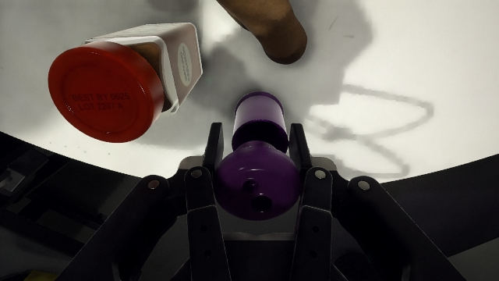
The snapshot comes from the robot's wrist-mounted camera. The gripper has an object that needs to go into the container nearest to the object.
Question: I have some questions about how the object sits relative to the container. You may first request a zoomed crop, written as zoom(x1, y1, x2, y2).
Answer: zoom(190, 60, 350, 220)
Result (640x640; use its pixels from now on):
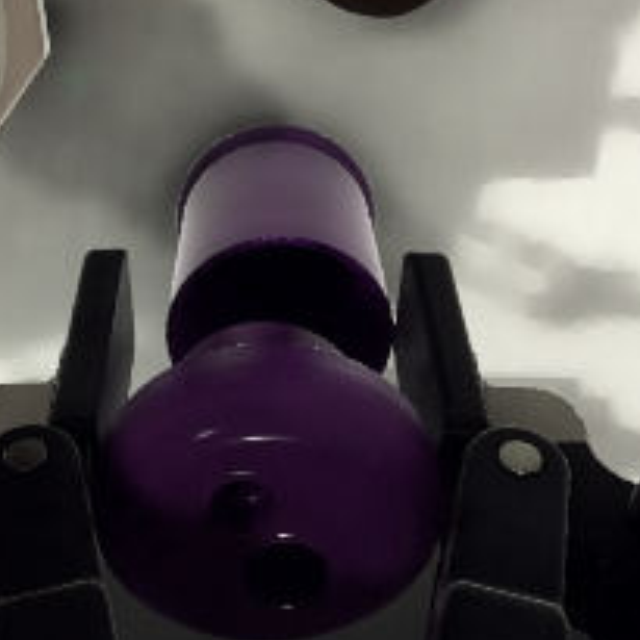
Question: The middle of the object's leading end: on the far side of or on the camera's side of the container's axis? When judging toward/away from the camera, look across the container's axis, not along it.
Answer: Camera's side
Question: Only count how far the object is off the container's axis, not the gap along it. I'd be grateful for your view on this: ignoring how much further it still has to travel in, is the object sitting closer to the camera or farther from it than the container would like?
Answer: closer
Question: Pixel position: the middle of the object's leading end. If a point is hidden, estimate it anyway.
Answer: (263, 402)
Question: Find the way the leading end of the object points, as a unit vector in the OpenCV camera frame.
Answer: [0.00, -0.53, 0.85]
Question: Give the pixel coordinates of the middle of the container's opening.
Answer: (279, 339)
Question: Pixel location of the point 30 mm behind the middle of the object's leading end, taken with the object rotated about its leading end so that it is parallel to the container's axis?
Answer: (264, 547)
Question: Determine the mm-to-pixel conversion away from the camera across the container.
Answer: 4.5
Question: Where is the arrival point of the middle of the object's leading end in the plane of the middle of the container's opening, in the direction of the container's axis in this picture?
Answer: (262, 295)
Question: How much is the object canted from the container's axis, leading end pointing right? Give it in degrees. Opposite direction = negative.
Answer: -1
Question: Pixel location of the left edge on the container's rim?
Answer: (173, 341)
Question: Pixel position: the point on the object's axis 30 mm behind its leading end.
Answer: (268, 547)
